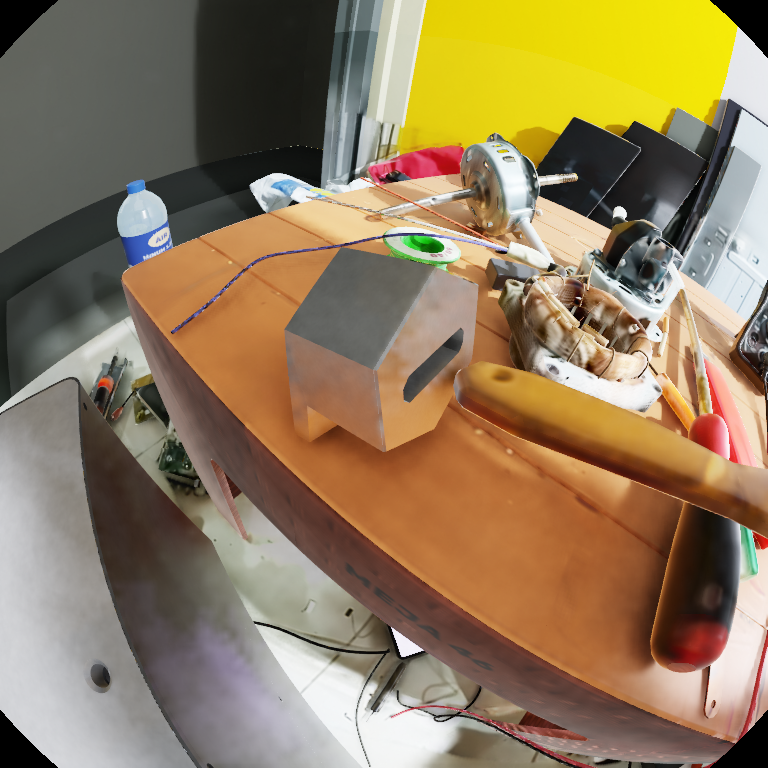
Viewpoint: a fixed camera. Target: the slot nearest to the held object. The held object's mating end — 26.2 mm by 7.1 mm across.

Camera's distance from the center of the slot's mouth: 8.3 cm
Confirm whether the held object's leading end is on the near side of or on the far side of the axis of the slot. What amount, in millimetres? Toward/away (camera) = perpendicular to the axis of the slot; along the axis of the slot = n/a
17.0 mm to the far side
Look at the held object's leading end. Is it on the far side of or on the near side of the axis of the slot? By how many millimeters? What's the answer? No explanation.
17.0 mm to the far side
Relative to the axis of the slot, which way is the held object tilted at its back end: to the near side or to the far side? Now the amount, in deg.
1.2 degrees to the far side
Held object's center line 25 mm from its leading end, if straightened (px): (540, 408)
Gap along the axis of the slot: 0.3 mm
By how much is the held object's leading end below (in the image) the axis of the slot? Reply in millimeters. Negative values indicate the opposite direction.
+0.5
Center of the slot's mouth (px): (436, 362)
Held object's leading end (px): (458, 374)
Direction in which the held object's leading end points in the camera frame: [-0.79, -0.36, 0.49]
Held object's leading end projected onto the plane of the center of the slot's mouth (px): (458, 373)
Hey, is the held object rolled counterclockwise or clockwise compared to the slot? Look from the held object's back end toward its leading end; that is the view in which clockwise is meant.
Clockwise
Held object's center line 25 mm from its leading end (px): (540, 408)
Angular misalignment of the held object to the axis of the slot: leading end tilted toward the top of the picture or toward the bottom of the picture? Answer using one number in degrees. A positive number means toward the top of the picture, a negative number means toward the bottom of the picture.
-0.6
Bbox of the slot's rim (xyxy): [403, 327, 463, 402]
